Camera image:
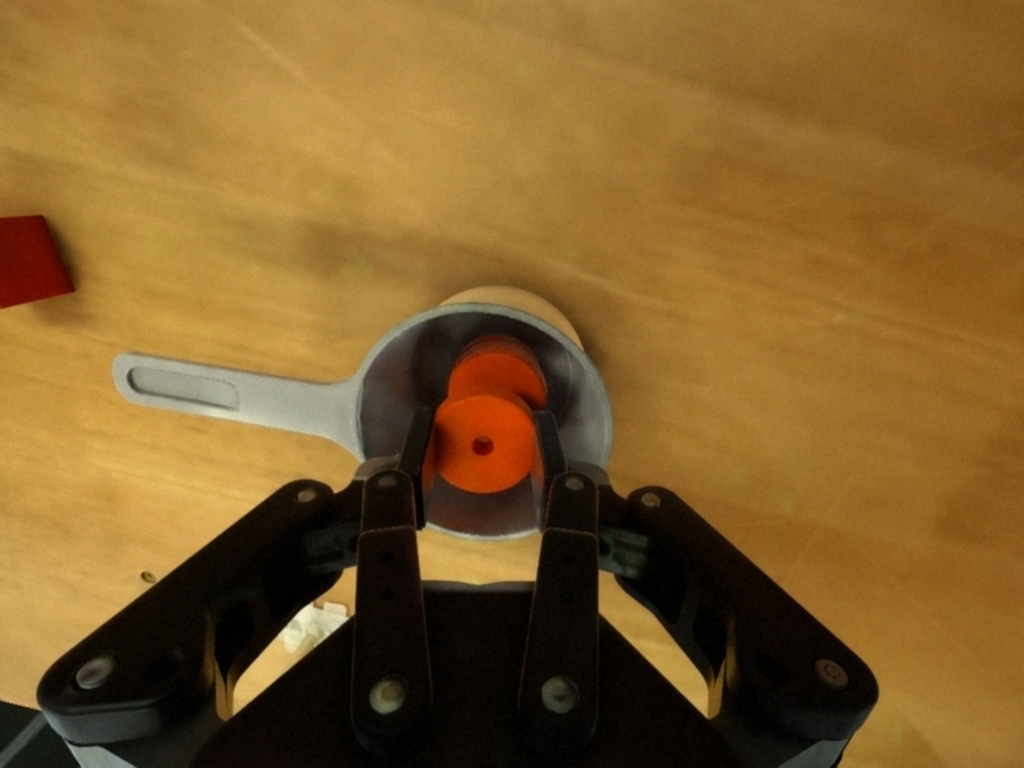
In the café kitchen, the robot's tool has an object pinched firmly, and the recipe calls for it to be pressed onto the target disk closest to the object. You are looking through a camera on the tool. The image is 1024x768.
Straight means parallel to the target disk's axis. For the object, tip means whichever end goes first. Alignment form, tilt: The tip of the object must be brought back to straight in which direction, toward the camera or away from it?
The tip must be brought back 2° toward the camera.

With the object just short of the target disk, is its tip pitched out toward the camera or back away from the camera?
Back away from the camera

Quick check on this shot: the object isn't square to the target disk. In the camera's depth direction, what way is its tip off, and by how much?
Away from the camera, 2°

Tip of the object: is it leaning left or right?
Left.

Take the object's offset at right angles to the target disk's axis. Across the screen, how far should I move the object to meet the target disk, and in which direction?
1.0 mm to the right

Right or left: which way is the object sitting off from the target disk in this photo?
left

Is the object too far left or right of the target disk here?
left

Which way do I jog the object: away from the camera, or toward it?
toward

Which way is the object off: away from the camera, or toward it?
away

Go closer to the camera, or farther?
Closer.
